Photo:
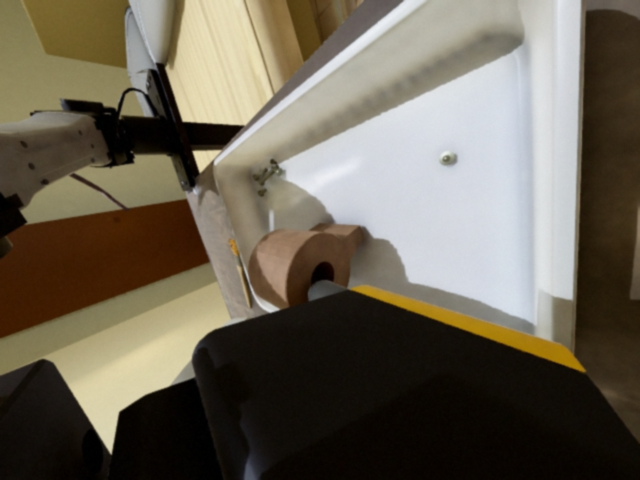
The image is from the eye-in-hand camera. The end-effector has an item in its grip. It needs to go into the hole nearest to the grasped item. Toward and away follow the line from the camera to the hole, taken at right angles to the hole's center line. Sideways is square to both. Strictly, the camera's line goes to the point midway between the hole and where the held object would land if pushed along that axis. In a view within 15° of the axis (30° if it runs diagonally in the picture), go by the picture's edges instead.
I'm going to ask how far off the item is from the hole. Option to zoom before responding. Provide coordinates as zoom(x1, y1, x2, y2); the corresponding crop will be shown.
zoom(250, 240, 370, 360)
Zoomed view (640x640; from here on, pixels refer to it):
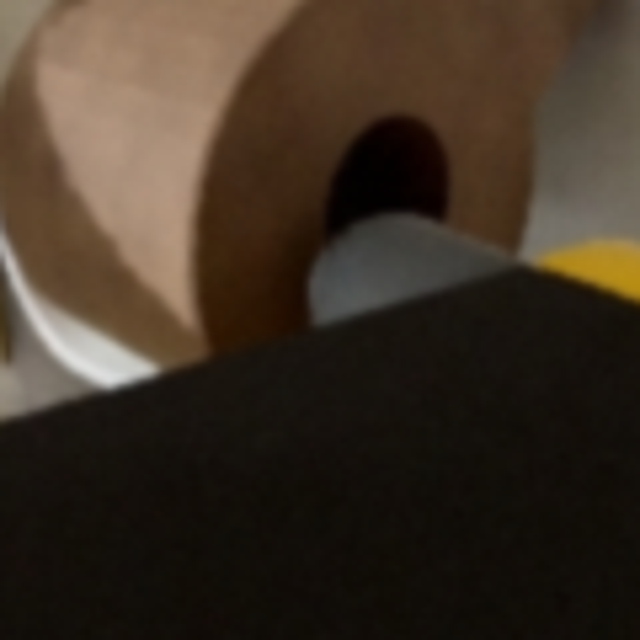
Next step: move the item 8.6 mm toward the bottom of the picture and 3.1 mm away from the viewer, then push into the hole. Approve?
Not yet. That move goes the wrong way. Swing the item's tail end 7° toward the top of the picture and 12° away from the viewer, pivoting on its leading end. Move the item 8.6 mm toward the top of the picture and 3.1 mm away from the viewer. Then slide it straight in.
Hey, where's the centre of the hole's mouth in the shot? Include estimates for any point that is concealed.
(391, 202)
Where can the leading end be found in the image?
(355, 274)
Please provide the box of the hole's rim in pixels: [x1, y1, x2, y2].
[325, 114, 449, 291]
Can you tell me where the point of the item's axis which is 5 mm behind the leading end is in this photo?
(379, 290)
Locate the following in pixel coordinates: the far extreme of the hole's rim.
(443, 223)
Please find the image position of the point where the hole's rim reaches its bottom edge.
(361, 291)
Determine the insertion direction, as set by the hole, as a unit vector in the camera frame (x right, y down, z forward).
[-0.71, -0.10, 0.70]
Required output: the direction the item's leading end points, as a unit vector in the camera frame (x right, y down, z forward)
[-0.52, -0.12, 0.84]
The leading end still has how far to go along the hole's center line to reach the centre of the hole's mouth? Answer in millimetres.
1.3 mm
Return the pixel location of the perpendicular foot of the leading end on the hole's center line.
(399, 205)
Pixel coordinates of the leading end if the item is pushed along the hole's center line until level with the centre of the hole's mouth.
(347, 271)
